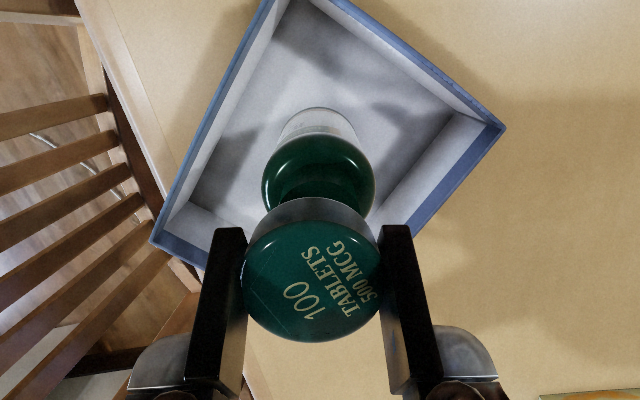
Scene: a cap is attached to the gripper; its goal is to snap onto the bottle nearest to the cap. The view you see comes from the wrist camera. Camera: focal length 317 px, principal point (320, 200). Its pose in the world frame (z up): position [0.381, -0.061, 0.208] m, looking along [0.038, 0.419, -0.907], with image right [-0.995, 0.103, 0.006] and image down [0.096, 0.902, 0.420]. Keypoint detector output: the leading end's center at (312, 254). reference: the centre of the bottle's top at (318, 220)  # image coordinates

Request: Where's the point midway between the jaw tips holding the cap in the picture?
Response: (312, 241)
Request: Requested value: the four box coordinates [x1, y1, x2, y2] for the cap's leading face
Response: [249, 196, 375, 303]
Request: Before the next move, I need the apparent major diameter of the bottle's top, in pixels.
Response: 85 px
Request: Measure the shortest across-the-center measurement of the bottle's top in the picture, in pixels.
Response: 74 px
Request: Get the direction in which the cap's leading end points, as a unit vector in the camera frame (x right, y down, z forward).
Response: [-0.02, -0.39, 0.92]
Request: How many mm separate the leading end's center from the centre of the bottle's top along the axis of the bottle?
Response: 19.0 mm
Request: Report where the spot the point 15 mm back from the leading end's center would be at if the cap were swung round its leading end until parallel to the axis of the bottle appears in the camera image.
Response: (312, 285)
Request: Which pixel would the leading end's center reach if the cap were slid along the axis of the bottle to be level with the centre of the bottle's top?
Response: (313, 224)
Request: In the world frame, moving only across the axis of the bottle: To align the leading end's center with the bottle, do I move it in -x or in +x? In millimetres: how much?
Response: -x, 2.0 mm
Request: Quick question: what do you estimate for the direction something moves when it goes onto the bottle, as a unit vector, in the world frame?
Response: [0.00, 0.00, -1.00]
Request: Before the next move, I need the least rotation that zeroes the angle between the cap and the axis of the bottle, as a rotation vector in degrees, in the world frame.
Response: [-2, 1, 0]
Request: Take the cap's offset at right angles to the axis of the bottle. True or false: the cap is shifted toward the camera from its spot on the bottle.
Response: False
